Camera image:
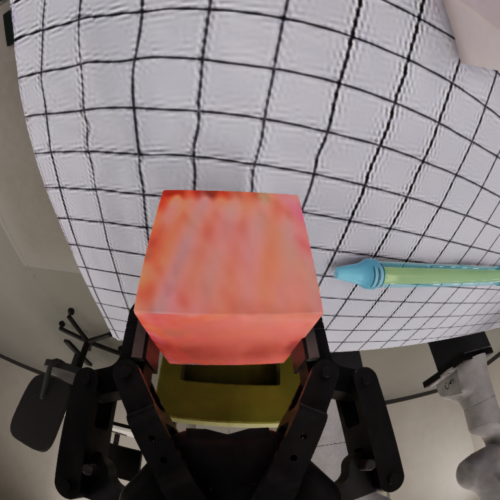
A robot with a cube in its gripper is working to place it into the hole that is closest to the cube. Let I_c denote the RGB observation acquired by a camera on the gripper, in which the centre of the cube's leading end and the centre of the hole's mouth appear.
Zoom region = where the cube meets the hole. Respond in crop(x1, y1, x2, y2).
crop(30, 150, 290, 410)
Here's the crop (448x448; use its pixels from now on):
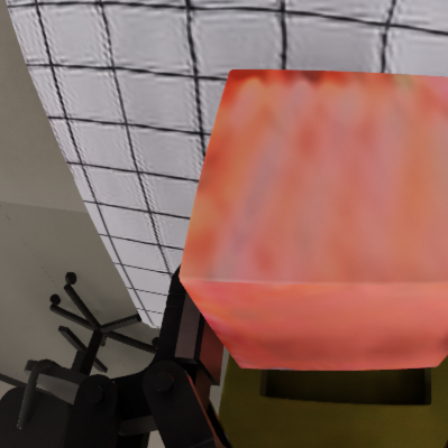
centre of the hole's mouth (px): [347, 328]
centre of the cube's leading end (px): [335, 282]
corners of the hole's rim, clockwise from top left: [276, 258], [425, 267], [434, 405], [253, 395]
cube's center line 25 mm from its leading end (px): [336, 248]
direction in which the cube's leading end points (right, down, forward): [-0.10, 0.65, 0.76]
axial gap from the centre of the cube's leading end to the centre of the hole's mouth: 37.5 mm
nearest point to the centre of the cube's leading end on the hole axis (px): [349, 282]
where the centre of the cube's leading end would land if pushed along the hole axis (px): [335, 328]
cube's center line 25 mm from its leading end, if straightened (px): [336, 241]
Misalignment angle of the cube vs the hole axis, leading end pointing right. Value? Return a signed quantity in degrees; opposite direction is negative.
-1
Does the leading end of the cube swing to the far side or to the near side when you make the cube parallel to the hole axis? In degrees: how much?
7° to the near side
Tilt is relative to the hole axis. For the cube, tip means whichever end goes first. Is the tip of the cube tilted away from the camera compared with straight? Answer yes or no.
yes
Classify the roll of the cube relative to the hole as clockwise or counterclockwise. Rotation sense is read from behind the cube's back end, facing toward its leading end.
counterclockwise
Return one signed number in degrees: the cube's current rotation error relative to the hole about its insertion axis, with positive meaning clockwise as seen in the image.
-4
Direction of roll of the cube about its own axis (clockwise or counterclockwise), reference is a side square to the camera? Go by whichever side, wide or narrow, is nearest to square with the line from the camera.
counterclockwise
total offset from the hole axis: 5.3 mm
